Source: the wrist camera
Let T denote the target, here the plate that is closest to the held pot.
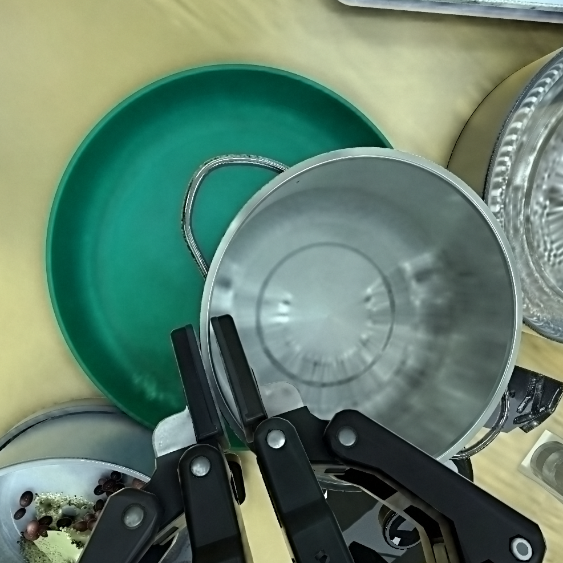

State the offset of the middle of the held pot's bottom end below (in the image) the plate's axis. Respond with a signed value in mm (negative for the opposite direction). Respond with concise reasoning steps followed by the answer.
Leading end at (327, 315), plate at (254, 278)
Gap along the axis ≈ 13.2 mm
Pushed straight in, it lands at (320, 310)
Its miss has a component of 34.3 px down in the image
Scale that way ≈ 2.0 px/mm
Offset = 34.3 / 2.0 = 17.2 mm
Answer: +17.2

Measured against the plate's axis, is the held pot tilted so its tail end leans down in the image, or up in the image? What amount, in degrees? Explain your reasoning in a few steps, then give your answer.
Leading end at (327, 315)
50 mm back along its center line: (369, 325)
If it were straight, that would be at (365, 343)
The difference has a component of 16.7 px up in the image
At about 2.7 px/mm, that's 16.7 / 2.7 = 6.2 mm
Its tail end leans asin(6.2 / 50) = 7° that way, so its leading end points down in the image
Answer: 7° up

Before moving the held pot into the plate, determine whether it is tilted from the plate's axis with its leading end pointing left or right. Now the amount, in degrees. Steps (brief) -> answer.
Leading end at (327, 315)
50 mm back along its center line: (369, 325)
If it were straight, that would be at (365, 343)
The difference has a component of 4.5 px right
At about 2.64 px/mm, that's 4.5 / 2.64 = 1.7 mm
Its tail end leans asin(1.7 / 50) = 2° that way, so its leading end points left
Answer: 2° left

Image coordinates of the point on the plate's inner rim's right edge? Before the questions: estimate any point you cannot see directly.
(426, 274)

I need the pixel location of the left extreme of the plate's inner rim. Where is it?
(52, 282)

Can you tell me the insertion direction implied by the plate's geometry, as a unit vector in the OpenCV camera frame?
[-0.19, -0.23, 0.95]

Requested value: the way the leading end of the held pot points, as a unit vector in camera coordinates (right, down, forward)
[-0.22, -0.11, 0.97]

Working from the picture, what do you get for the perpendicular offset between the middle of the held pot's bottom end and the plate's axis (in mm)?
36.9
